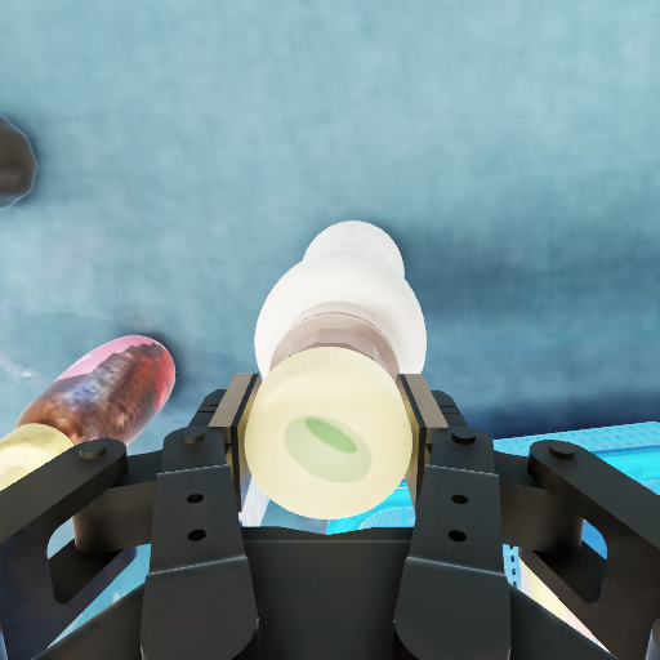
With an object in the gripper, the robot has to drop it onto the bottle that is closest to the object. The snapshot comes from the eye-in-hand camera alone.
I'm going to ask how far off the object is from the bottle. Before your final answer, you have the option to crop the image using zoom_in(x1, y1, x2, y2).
zoom_in(190, 290, 440, 540)
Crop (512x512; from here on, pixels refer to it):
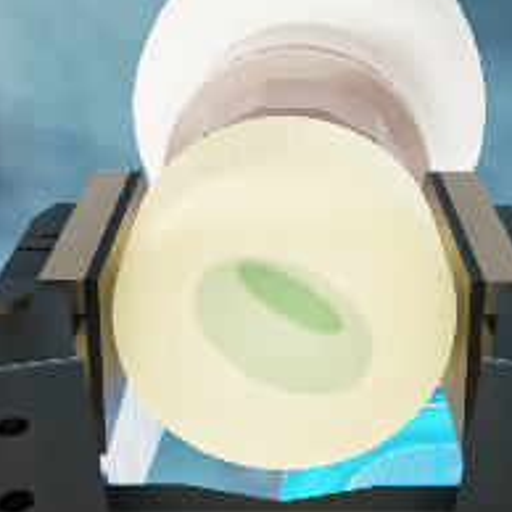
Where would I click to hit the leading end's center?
(284, 257)
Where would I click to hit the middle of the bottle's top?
(289, 220)
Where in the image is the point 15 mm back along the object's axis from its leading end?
(284, 314)
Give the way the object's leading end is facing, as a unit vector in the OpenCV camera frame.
[0.00, -0.29, 0.96]
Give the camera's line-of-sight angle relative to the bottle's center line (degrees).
24 deg
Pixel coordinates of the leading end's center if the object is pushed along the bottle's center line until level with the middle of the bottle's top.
(291, 219)
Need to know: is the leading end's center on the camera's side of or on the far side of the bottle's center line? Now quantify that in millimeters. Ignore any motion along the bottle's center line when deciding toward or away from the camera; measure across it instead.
Camera's side, 0.1 mm
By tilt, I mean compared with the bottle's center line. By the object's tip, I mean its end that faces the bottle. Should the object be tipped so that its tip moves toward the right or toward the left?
Its tip should move toward the right.
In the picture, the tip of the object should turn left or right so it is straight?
right
